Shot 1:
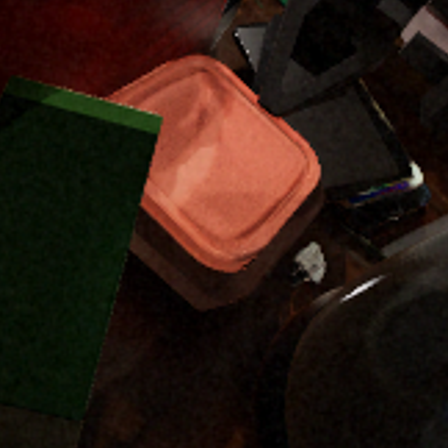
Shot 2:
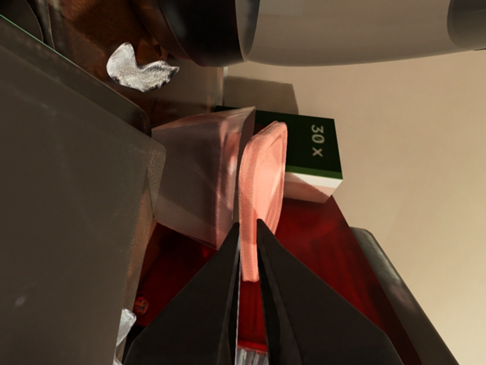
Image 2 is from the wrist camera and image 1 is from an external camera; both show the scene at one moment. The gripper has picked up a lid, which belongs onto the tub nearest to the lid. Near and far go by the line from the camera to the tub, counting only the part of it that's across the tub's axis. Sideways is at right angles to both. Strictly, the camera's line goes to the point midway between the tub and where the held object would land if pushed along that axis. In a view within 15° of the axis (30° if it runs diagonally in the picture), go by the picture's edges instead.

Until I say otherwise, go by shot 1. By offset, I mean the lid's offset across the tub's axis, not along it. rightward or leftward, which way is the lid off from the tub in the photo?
leftward

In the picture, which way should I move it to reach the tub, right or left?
right

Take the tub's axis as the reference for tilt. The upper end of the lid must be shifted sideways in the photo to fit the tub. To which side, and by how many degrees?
Left, 10.2°

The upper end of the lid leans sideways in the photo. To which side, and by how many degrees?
Right, 10.2°

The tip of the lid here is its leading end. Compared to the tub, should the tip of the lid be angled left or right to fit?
Right.

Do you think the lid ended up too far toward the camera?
No

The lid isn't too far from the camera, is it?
Yes, it is.

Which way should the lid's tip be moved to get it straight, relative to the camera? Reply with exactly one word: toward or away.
away
